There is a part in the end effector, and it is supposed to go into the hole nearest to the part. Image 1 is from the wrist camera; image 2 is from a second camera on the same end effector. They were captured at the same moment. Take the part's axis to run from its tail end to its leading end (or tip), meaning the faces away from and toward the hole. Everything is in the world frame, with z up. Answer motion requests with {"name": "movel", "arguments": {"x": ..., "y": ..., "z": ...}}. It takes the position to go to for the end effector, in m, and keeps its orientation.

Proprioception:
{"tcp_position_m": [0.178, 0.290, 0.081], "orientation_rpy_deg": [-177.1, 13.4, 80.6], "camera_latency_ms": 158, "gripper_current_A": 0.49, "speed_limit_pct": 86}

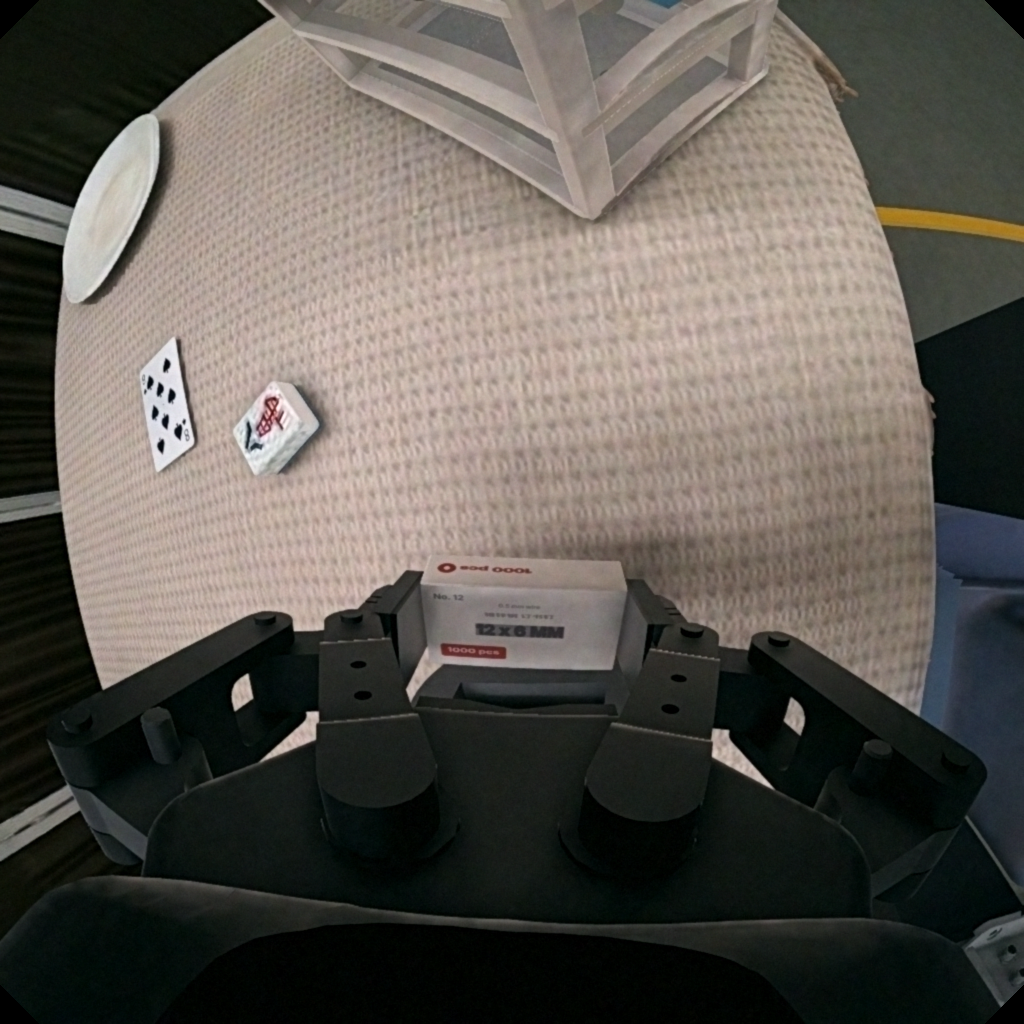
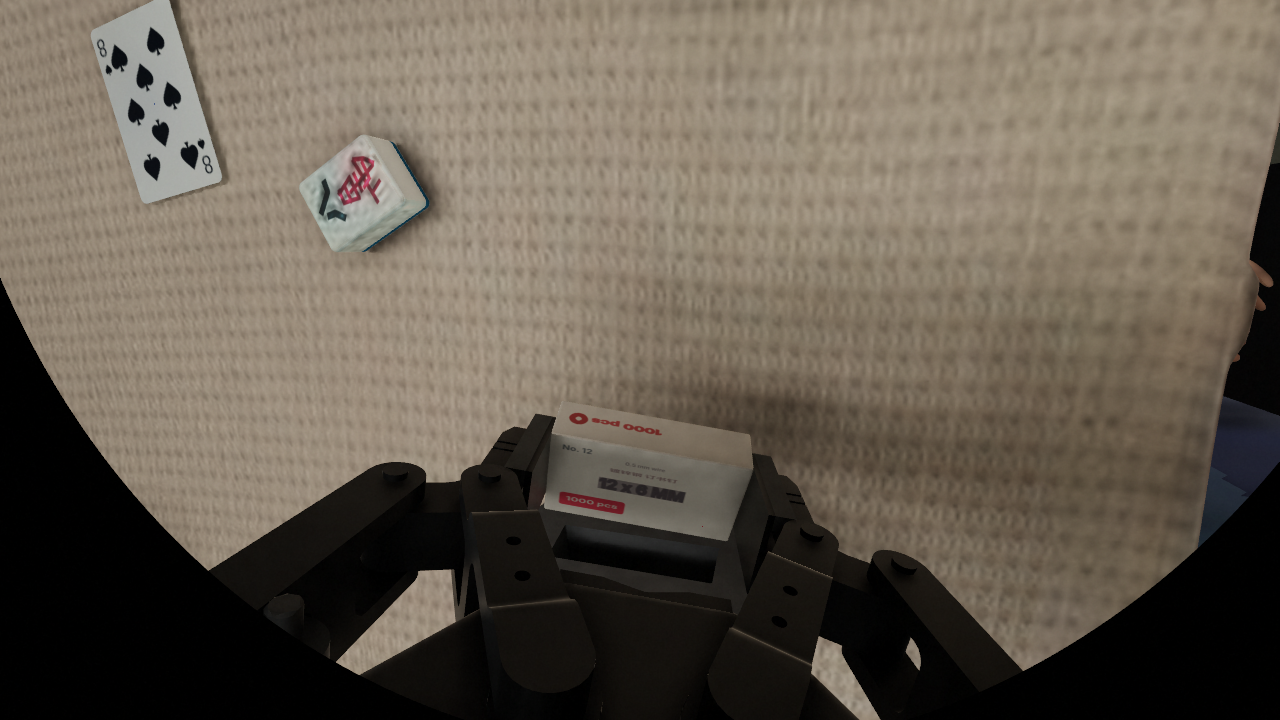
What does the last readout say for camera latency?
158 ms
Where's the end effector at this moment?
[0.178, 0.290, 0.081]
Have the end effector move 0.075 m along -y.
{"name": "movel", "arguments": {"x": 0.178, "y": 0.215, "z": 0.081}}
